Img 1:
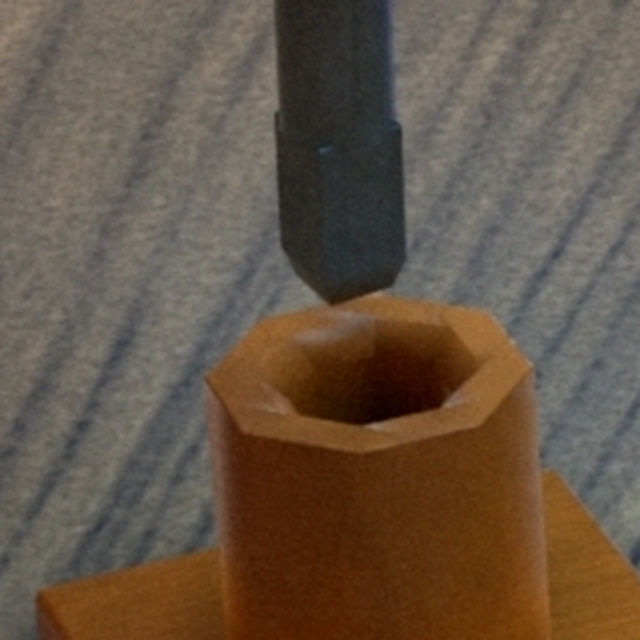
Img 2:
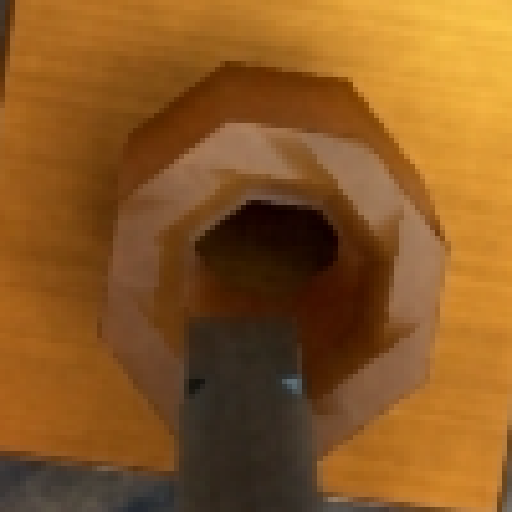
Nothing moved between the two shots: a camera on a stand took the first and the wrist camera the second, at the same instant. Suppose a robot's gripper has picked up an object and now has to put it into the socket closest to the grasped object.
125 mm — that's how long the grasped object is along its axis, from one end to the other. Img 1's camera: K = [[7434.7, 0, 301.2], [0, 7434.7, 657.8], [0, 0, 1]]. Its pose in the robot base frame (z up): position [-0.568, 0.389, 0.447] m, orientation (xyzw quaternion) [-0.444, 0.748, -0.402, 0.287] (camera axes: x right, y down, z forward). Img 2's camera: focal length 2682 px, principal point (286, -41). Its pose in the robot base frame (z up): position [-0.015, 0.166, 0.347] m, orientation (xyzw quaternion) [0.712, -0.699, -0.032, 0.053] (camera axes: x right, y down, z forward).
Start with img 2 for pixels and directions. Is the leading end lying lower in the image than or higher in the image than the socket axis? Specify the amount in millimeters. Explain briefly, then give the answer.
Leading end at (242, 355), socket at (273, 292)
Gap along the axis ≈ 10.2 mm
Pushed straight in, it lands at (240, 320)
Its miss has a component of 27.9 px toward the bottom of the picture
Scale that way ≈ 12.65 px/mm
Offset = 27.9 / 12.65 = 2.2 mm
=> 2.2 mm lower
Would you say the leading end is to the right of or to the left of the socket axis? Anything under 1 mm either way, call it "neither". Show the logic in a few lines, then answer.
Leading end at (242, 355), socket at (273, 292)
Gap along the axis ≈ 10.2 mm
Pushed straight in, it lands at (240, 320)
Its miss has a component of 33.2 px to the left
Scale that way ≈ 12.95 px/mm
Offset = 33.2 / 12.95 = 2.6 mm
=> Left
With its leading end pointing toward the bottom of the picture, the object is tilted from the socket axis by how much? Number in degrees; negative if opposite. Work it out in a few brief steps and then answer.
Leading end at (242, 355)
20 mm back along its center line: (246, 455)
If it were straight, that would be at (245, 436)
The difference has a component of 19.4 px toward the bottom of the picture
At about 14.68 px/mm, that's 19.4 / 14.68 = 1.3 mm
Its rear end leans asin(1.3 / 20) = 4° that way, so its leading end points toward the top of the picture
=> -4
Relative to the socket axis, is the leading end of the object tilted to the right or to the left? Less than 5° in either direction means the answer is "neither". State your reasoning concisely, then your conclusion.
Leading end at (242, 355)
20 mm back along its center line: (246, 455)
If it were straight, that would be at (245, 436)
The difference has a component of 0.4 px to the right
At about 15.12 px/mm, that's 0.4 / 15.12 = 0.0 mm
Its rear end leans asin(0.0 / 20) = 0° that way
=> neither
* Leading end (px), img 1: (345, 282)
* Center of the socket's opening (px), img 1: (368, 370)
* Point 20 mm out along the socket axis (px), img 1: (352, 160)
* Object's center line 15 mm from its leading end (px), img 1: (338, 127)
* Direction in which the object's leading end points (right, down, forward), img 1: [0.04, 0.83, 0.56]
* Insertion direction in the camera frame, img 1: [0.07, 0.86, 0.51]
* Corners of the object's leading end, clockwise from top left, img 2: (192, 311), (288, 308), (290, 399), (195, 402)
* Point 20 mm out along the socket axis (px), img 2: (280, 362)
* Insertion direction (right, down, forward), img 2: [-0.03, -0.12, 0.99]
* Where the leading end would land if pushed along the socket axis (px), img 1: (353, 389)
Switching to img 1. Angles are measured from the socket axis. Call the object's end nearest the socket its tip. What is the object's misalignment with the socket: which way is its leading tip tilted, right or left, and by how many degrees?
Left, 2 degrees
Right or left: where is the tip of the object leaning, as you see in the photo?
left
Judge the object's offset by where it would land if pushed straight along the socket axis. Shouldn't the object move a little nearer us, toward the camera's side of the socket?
No
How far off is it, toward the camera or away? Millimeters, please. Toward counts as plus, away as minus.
+3.1 mm
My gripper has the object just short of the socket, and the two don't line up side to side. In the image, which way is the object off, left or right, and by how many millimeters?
Left, 1.4 mm
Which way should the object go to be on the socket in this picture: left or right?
right
